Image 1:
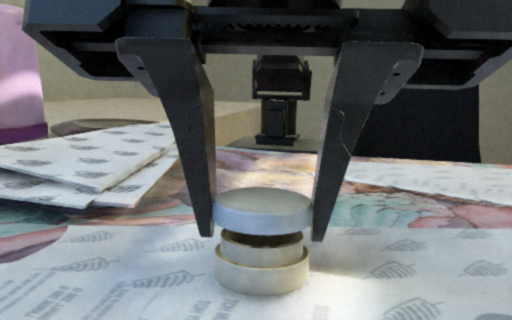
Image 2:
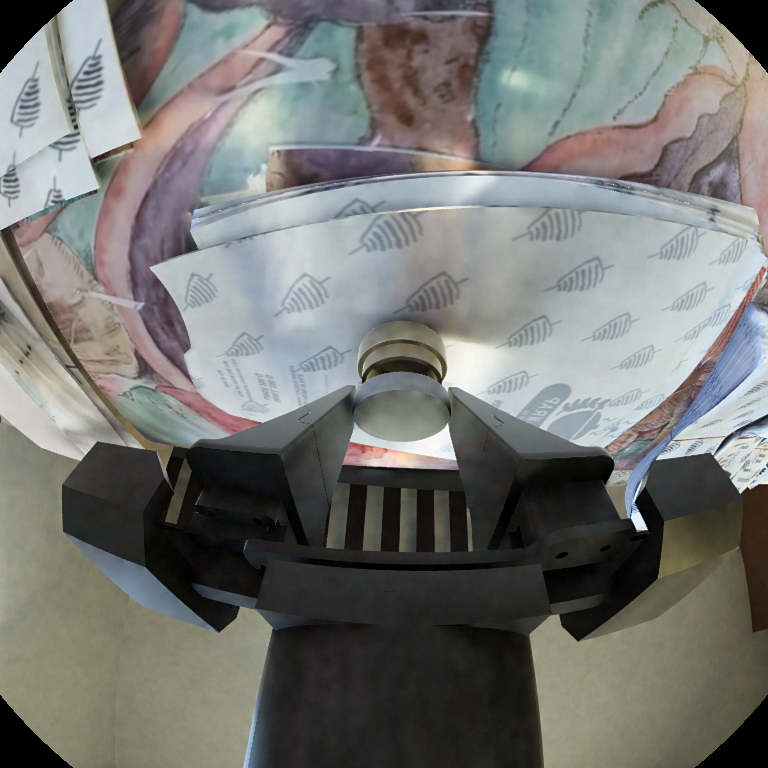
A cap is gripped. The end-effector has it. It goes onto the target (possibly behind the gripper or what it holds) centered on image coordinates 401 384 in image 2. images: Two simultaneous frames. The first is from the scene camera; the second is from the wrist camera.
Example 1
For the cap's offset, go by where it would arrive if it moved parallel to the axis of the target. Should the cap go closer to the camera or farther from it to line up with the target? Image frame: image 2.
Closer

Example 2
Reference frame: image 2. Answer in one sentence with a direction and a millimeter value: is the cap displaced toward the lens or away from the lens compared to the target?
It is displaced 2.9 mm away from the lens.

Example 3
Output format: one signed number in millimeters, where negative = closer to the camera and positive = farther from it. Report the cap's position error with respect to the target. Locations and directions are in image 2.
2.9
